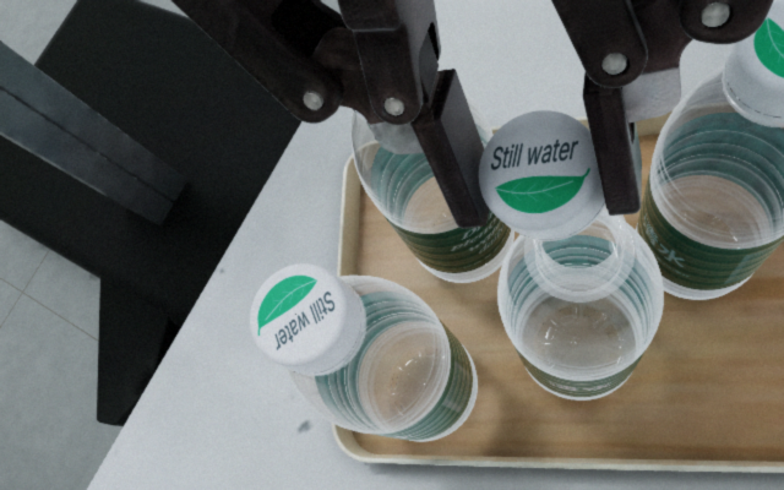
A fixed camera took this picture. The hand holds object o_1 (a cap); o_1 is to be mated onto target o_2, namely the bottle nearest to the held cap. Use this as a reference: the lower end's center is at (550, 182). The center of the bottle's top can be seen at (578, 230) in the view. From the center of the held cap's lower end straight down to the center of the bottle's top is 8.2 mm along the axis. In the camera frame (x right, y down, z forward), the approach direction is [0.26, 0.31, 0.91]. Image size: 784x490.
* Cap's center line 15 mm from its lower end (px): (537, 169)
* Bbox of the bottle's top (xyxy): [531, 188, 627, 275]
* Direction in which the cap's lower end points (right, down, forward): [0.43, 0.13, 0.89]
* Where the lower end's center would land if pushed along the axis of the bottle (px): (551, 193)

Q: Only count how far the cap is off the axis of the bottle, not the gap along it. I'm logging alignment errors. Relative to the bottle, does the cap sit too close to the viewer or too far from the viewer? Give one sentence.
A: It sits too far from the viewer.

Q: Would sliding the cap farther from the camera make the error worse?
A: Yes

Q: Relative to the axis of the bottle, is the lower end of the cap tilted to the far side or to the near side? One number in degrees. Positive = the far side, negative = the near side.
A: 10

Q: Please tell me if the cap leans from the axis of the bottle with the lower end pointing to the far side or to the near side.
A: Far side

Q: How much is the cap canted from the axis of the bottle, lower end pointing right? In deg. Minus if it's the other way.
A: 11

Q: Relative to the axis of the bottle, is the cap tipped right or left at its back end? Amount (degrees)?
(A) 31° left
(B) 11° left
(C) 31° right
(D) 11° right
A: B

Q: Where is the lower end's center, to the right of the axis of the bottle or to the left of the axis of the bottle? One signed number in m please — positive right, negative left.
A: -0.007

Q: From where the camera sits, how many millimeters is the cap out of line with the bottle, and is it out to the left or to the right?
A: 7 mm, to the left
